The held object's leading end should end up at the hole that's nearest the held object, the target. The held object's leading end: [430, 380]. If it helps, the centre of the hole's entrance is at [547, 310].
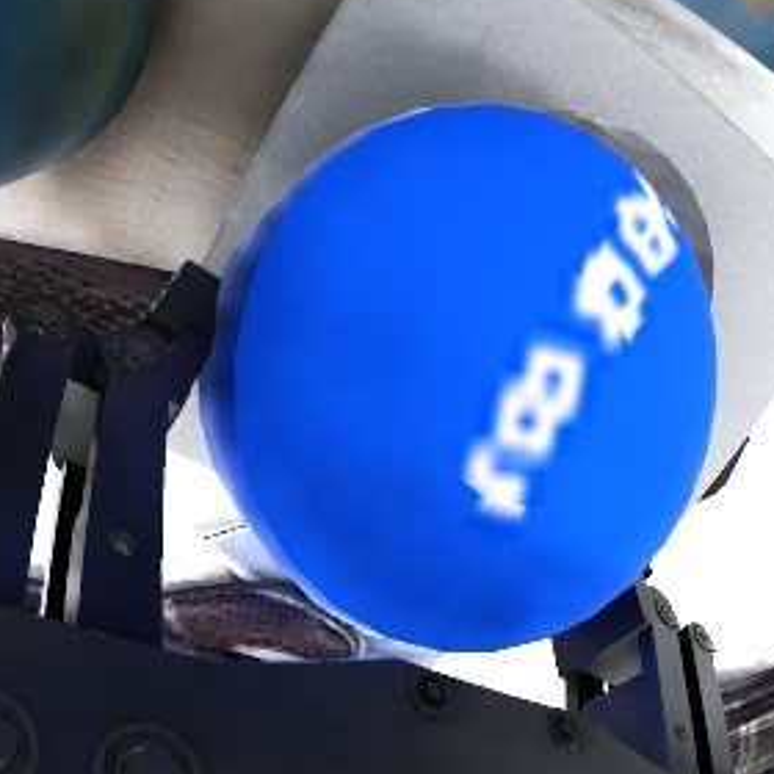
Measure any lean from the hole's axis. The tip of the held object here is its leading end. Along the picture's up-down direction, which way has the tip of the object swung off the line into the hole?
Downward

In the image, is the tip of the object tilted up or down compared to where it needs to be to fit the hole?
down

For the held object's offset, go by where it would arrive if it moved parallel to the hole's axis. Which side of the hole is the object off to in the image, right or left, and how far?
Left, 27.0 mm

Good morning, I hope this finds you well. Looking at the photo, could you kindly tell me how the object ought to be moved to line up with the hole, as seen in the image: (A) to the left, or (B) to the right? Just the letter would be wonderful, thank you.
B

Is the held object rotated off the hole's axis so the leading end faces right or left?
Left

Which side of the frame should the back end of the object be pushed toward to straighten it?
Left

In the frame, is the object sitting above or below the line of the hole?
Below

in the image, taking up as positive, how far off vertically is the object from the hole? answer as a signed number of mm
-3.2 mm
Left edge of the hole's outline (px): [346, 318]
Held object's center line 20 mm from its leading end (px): [492, 386]
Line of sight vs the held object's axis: 24 degrees
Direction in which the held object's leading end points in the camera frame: [-0.35, -0.01, 0.94]
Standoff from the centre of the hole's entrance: 2.09 cm
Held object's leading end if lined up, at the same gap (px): [588, 353]
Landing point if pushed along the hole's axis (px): [410, 331]
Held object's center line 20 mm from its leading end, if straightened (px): [457, 446]
